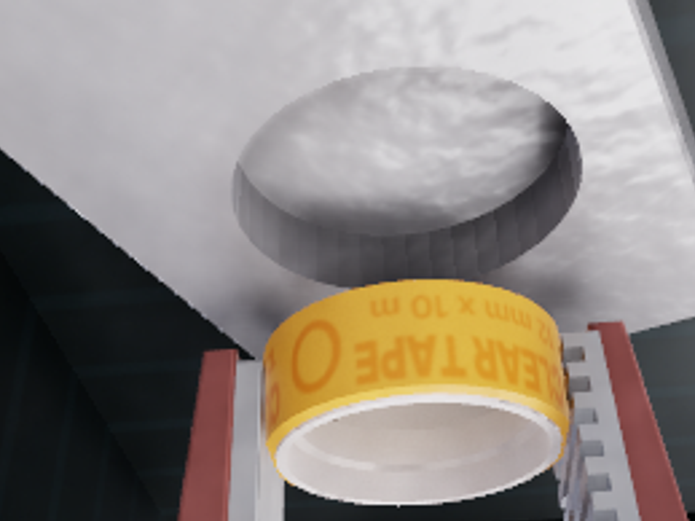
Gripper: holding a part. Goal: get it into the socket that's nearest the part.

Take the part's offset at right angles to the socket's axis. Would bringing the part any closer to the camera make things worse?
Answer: No
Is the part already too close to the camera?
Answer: No
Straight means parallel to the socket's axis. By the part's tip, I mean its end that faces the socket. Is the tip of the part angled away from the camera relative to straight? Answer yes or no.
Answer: no
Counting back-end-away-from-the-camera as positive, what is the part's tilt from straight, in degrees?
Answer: 3 degrees
